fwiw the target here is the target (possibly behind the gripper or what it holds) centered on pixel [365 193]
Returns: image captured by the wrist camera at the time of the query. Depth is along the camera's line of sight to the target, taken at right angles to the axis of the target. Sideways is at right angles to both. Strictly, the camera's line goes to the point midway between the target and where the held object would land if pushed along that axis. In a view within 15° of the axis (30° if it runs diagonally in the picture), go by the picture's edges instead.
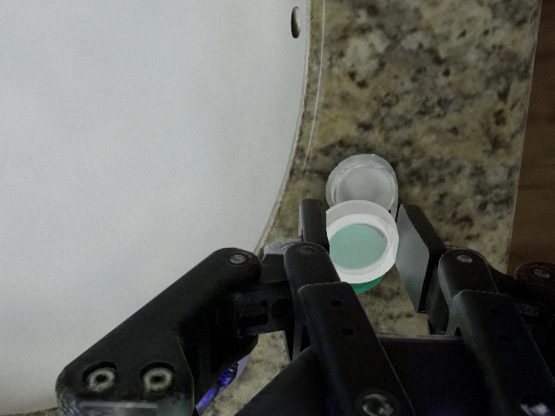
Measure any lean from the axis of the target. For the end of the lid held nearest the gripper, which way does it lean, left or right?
left
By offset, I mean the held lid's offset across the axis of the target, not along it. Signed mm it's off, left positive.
12.5 mm
